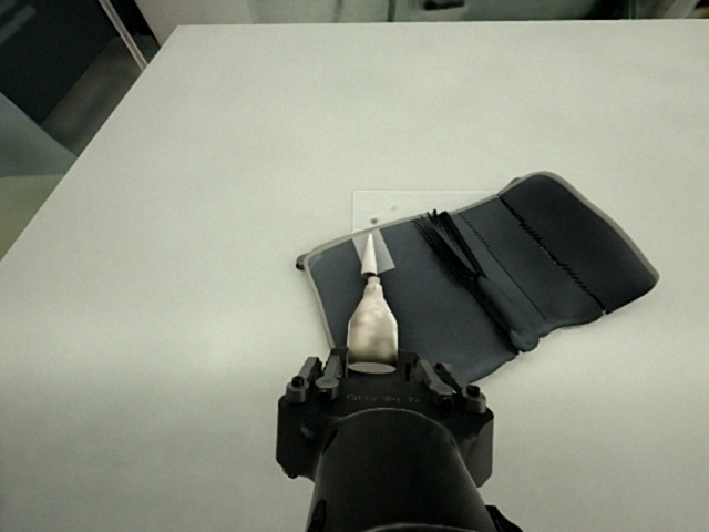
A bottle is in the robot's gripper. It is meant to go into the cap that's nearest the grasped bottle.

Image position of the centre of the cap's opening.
(369, 275)
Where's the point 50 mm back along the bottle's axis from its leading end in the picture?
(372, 327)
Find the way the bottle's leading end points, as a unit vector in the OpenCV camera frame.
[0.07, -0.83, 0.56]
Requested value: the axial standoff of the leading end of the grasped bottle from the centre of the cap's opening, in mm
2 mm
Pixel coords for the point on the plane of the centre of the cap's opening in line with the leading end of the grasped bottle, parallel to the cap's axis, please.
(373, 278)
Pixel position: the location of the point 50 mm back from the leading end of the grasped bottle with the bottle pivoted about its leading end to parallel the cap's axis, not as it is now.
(373, 328)
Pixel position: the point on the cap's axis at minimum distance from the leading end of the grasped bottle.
(369, 276)
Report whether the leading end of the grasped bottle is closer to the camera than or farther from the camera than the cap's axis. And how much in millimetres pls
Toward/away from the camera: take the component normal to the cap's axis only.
Hard to tell from this view: probably between 0 mm and 11 mm farther. A closer look or another angle would help.
